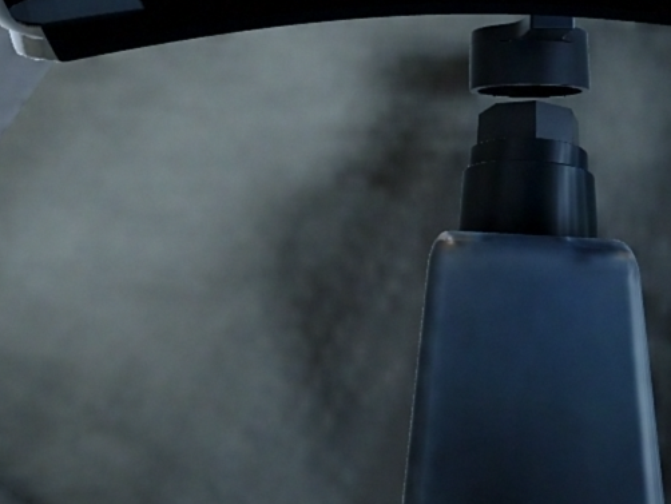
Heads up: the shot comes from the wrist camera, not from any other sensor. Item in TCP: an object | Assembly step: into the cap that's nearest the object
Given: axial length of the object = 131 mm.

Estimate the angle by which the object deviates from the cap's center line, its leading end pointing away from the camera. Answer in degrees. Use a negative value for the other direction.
15

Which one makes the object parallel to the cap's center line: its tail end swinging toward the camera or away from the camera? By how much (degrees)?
away, 15°

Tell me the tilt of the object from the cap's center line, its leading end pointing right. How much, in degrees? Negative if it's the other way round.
1

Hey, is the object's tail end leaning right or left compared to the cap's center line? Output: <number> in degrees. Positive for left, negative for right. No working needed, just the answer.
1

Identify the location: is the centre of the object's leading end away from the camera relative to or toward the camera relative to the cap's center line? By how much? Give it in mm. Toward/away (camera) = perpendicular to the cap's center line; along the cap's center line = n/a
Hard to tell from this view: probably between 1.0 mm toward and 12.0 mm away. I'd look again from closer, or from another side.
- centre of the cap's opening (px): (529, 91)
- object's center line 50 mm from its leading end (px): (527, 367)
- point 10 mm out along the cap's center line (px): (530, 132)
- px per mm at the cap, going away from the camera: 0.5
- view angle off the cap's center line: 83°
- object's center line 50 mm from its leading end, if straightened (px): (532, 350)
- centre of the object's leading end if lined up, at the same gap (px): (529, 117)
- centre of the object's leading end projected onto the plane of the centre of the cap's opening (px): (528, 92)
